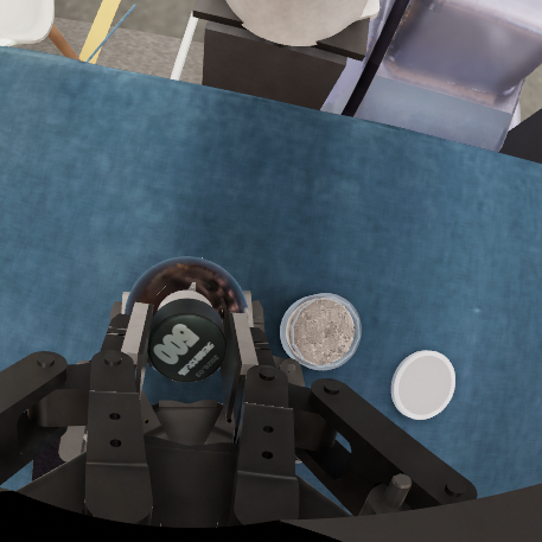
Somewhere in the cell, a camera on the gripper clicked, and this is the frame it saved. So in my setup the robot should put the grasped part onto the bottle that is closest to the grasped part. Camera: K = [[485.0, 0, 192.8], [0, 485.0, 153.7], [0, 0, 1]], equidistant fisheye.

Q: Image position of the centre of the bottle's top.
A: x=185, y=319

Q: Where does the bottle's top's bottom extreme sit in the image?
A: x=185, y=349

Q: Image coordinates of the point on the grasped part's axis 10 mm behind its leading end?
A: x=186, y=343

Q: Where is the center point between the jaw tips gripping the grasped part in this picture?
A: x=187, y=339

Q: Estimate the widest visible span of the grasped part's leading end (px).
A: 74

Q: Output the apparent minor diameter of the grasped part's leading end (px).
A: 65

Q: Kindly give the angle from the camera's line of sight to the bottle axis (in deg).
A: 1

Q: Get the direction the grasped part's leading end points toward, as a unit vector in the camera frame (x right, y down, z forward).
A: [-0.01, -0.08, 1.00]

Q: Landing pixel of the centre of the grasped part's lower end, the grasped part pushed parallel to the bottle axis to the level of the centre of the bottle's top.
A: x=187, y=330

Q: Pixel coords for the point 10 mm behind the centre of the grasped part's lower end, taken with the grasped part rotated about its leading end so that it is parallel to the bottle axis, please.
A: x=186, y=332

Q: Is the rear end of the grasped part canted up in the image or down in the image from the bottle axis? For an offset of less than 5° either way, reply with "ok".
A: Down

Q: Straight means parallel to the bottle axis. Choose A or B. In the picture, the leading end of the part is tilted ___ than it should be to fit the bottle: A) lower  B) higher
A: B

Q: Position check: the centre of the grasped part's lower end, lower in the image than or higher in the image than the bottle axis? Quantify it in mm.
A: 4.5 mm lower

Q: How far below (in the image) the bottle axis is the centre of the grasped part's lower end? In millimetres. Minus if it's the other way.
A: 4.5
